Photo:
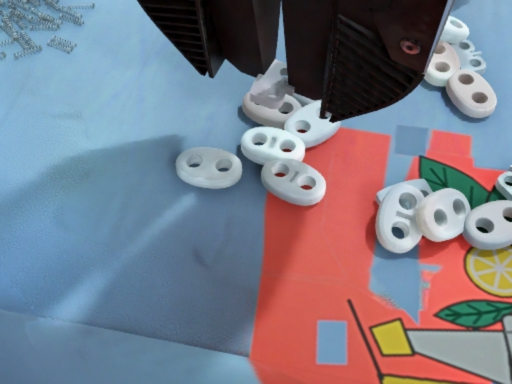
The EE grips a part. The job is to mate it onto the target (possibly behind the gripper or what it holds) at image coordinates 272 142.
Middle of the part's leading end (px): (275, 88)
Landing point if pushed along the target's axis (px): (274, 142)
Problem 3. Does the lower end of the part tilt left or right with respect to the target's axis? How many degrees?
4.8° left
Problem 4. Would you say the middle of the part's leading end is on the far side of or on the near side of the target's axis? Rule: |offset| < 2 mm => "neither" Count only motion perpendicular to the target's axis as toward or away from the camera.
neither
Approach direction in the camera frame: [0.01, 0.60, 0.80]
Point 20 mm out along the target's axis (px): (273, 101)
